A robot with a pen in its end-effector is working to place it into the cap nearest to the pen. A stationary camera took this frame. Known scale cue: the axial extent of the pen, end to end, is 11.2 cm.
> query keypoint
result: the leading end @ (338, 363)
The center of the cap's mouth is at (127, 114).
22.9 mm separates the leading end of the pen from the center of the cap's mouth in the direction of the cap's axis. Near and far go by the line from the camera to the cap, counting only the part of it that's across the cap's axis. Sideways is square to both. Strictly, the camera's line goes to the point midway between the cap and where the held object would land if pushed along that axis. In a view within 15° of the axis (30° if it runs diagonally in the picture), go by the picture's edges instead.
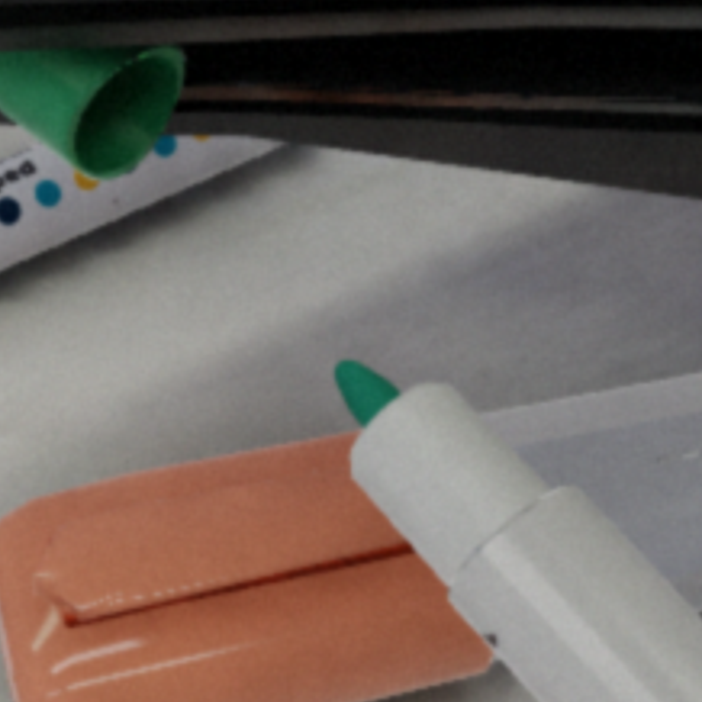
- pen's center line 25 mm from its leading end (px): (575, 619)
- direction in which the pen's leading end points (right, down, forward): [-0.66, -0.66, 0.35]
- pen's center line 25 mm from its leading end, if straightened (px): (605, 573)
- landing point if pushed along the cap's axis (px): (121, 191)
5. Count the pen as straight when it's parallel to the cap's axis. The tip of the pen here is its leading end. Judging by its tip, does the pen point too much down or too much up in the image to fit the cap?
up
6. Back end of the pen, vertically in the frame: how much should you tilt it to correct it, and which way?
9°, up
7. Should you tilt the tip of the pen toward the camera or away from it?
away
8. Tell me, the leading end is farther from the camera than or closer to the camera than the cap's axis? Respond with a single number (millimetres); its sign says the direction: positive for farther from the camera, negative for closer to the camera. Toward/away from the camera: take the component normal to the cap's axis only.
6.0
